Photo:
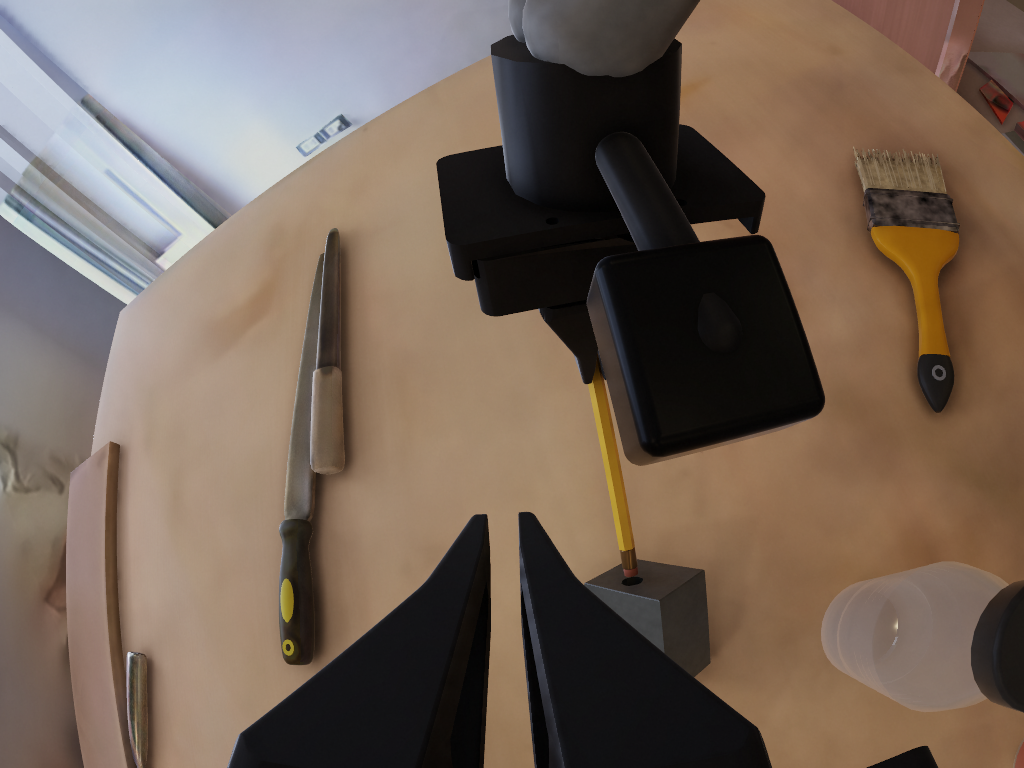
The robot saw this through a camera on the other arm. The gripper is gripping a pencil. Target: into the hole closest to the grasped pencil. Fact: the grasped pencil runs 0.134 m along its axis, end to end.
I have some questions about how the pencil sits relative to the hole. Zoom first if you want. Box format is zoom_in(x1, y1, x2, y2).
zoom_in(580, 500, 680, 600)
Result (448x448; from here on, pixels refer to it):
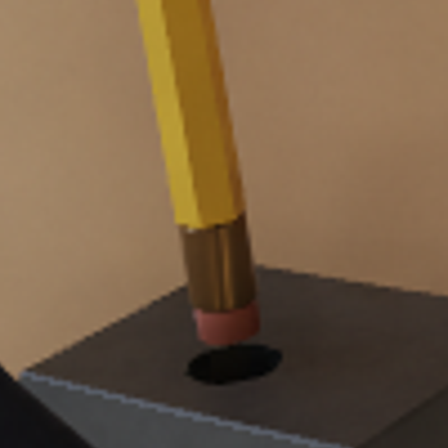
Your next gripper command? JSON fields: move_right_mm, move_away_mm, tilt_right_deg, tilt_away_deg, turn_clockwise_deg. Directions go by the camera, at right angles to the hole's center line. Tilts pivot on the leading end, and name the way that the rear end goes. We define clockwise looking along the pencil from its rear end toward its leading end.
{"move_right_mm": -0.1, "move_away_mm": -2.1, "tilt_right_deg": 2, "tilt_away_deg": -1, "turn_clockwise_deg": 0}
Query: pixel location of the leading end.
(231, 333)
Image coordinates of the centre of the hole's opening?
(234, 363)
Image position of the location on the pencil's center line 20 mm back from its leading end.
(202, 164)
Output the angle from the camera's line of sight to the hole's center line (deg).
67
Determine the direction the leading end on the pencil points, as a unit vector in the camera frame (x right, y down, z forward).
[0.20, 0.98, -0.01]
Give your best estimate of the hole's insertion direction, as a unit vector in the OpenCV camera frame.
[0.17, 0.99, 0.00]
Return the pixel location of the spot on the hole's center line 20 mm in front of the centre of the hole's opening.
(212, 193)
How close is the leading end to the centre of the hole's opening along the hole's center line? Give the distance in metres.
0.0028 m
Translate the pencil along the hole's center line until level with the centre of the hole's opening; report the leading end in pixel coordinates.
(233, 356)
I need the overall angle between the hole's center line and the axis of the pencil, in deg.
2
